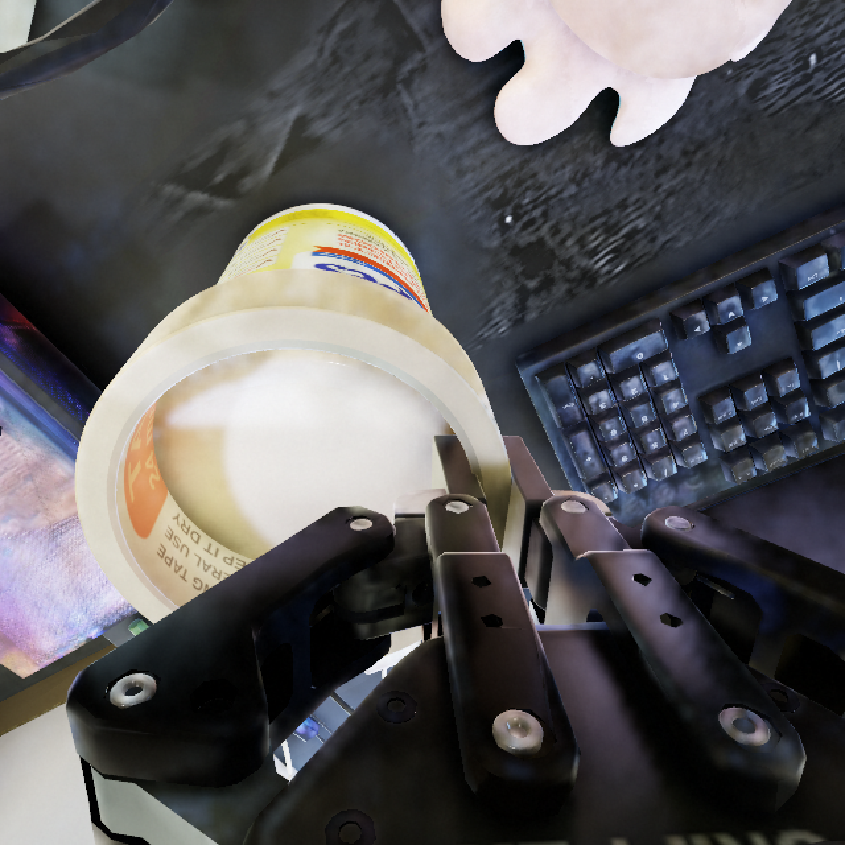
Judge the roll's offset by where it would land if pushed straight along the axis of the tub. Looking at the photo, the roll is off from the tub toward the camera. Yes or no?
Yes
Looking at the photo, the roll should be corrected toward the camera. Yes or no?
No
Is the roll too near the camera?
Yes
